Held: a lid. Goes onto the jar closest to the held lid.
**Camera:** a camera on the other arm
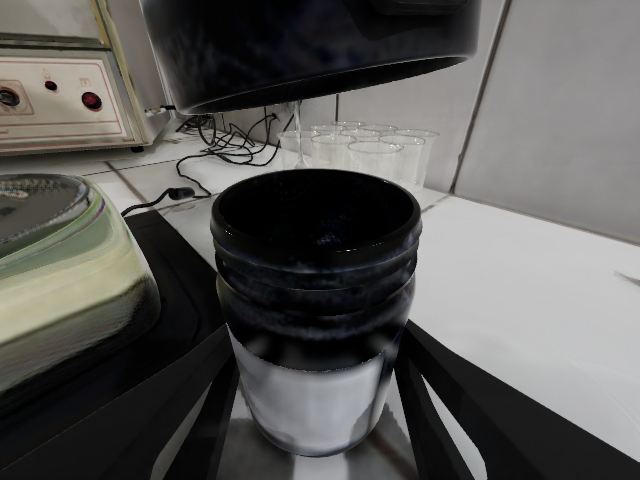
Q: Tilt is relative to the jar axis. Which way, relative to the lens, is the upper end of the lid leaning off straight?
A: Away from the lens
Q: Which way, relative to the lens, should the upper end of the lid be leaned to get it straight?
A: Toward the lens
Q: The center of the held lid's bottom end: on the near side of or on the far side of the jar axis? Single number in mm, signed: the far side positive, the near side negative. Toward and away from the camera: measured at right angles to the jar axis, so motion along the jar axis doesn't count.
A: 2.4
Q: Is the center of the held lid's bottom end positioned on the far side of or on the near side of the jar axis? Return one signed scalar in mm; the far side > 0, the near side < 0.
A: 2.4
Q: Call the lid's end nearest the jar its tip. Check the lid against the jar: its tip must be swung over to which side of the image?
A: Left
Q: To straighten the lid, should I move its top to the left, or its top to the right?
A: Top to the right
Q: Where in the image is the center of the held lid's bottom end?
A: (320, 90)
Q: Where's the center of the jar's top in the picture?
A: (316, 195)
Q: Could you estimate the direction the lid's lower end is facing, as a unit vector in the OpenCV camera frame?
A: [0.16, 0.88, 0.45]
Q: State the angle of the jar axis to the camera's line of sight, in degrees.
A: 68 deg
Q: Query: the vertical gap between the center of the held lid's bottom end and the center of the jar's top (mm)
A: 26.1 mm
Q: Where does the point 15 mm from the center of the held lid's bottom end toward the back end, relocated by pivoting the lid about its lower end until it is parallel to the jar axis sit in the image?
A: (321, 9)
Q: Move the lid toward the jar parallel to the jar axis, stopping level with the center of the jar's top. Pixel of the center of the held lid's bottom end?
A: (320, 192)
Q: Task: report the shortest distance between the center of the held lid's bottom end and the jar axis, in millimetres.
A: 2.6 mm
